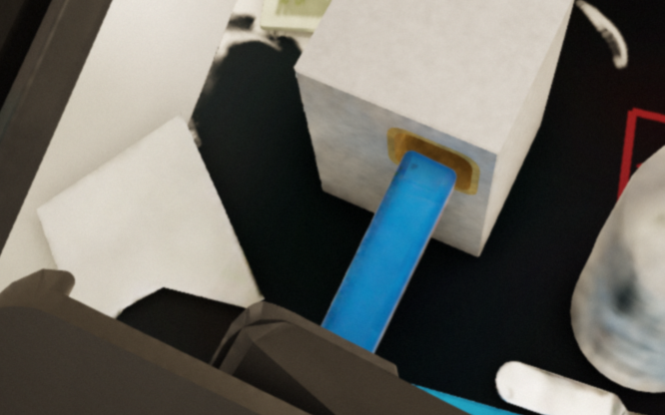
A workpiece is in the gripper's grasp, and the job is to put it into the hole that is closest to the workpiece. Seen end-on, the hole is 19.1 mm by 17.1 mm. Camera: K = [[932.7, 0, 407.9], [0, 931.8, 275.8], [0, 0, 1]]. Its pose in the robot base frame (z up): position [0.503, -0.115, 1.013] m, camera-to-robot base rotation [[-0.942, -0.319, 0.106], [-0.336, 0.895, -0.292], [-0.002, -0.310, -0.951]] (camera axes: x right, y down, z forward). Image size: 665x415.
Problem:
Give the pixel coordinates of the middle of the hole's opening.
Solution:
(432, 161)
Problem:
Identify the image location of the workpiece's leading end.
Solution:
(431, 166)
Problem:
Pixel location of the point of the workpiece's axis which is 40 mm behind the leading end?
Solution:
(358, 317)
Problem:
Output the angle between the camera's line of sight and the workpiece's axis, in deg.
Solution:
61 degrees
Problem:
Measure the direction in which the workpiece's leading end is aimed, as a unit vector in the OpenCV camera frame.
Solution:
[0.40, -0.84, 0.38]
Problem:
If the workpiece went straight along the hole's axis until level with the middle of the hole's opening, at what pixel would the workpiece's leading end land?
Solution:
(433, 162)
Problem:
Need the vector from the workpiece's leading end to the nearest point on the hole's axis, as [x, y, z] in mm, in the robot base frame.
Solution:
[0.2, 0.0, 0.1]
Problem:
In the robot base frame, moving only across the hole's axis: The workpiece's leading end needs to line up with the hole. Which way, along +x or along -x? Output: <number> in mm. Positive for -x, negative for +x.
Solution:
-0.2
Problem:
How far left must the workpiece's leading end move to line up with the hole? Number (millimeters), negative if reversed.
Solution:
0.2
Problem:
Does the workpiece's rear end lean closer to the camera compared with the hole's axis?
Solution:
Yes
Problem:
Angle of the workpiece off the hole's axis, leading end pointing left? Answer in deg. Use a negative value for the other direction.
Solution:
0
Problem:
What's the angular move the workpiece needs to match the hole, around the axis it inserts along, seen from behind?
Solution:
4 degrees counterclockwise
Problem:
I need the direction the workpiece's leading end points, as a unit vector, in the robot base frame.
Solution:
[-0.07, -0.99, -0.10]
